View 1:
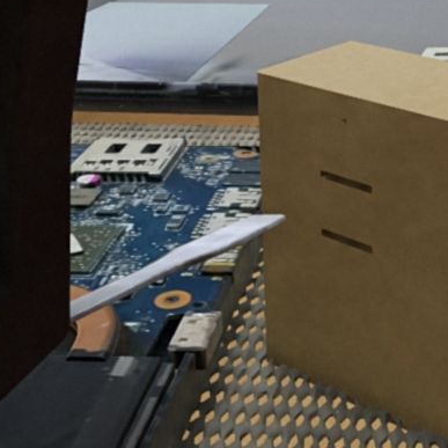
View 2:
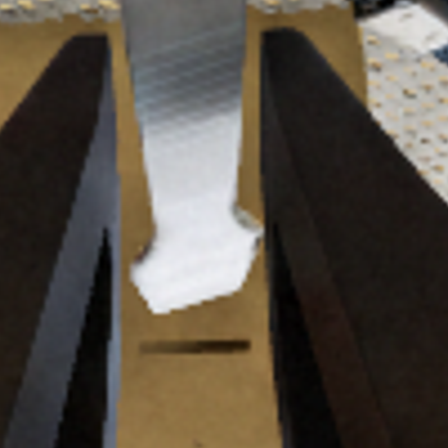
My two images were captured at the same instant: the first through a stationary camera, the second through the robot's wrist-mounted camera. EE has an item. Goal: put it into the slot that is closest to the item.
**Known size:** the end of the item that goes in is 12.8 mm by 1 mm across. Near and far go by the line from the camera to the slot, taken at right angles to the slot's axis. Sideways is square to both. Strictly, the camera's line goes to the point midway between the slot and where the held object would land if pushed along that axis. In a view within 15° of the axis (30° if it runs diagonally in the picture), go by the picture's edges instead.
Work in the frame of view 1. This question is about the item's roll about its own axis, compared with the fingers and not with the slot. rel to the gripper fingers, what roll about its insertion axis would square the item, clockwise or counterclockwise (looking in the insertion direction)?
clockwise
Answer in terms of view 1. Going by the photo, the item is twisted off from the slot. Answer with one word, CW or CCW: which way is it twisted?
CCW
